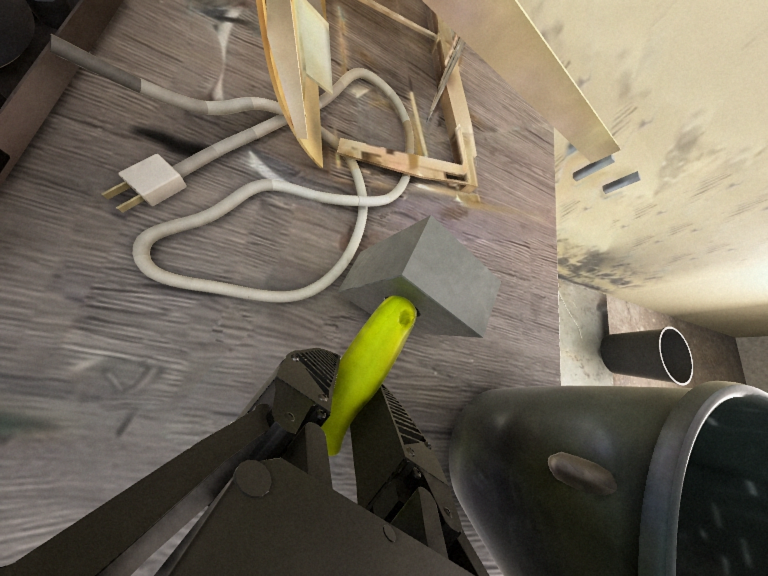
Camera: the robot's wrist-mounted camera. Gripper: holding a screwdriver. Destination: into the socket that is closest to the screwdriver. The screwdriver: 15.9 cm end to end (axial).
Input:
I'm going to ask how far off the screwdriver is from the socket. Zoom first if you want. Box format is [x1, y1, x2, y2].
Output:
[270, 250, 490, 470]
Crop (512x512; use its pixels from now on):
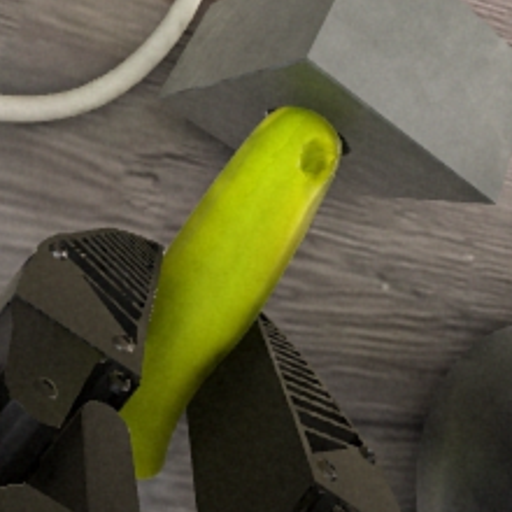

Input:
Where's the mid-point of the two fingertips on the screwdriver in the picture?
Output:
[174, 317]

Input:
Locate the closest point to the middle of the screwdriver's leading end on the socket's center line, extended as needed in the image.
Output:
[305, 134]

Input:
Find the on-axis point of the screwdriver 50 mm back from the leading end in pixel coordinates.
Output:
[208, 288]

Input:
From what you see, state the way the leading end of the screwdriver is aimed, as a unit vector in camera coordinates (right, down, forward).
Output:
[0.54, -0.79, 0.31]

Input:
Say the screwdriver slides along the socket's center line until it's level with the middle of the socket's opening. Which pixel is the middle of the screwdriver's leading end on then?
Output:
[317, 116]

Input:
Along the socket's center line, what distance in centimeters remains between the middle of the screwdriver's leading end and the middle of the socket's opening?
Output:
0.07 cm

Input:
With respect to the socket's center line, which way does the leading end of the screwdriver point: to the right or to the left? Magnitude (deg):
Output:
Right, 7°

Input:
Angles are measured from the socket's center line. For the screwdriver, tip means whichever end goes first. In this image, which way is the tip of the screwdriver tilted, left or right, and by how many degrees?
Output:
Right, 7 degrees

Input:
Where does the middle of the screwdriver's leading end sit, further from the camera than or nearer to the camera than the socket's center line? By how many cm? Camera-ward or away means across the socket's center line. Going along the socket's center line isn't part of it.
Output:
Nearer, 1.58 cm

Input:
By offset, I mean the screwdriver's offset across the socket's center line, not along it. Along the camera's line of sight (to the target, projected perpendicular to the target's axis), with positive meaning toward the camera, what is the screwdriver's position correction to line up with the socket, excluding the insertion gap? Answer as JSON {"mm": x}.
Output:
{"mm": -15.8}

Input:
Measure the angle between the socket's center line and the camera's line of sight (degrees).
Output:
71°

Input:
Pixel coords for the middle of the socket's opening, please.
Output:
[306, 132]

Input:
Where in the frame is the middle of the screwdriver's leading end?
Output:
[316, 118]

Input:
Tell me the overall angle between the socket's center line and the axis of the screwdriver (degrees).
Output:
7°
